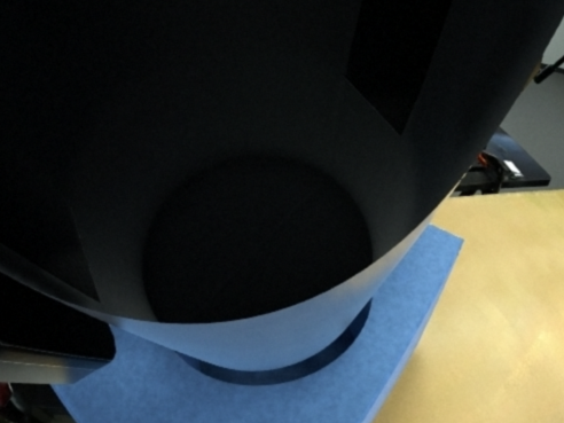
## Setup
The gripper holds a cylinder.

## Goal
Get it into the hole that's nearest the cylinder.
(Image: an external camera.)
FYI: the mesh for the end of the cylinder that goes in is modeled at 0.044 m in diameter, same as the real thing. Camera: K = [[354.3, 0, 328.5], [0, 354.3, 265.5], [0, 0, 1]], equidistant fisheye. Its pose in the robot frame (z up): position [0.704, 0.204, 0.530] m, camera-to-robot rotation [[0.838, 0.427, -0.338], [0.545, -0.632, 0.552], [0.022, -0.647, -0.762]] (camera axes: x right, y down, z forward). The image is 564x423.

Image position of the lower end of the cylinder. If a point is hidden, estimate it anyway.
(253, 251)

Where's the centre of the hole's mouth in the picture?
(261, 282)

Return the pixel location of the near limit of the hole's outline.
(284, 384)

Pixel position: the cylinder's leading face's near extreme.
(281, 368)

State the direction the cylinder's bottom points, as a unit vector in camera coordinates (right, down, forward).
[-0.08, 0.34, 0.94]

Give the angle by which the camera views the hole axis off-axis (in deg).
39

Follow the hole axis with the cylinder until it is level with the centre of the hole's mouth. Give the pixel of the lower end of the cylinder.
(260, 282)

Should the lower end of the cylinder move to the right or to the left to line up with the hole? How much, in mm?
0 mm

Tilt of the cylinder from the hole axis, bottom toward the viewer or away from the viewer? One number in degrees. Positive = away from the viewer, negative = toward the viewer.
21

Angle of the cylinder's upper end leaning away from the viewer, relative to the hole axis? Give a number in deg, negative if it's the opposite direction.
-21

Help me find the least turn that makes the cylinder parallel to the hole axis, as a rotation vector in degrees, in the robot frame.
[-15, -14, 0]

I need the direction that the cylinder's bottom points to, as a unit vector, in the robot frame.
[-0.24, 0.26, -0.94]

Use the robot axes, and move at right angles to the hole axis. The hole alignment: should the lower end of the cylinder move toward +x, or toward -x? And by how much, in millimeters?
0 mm
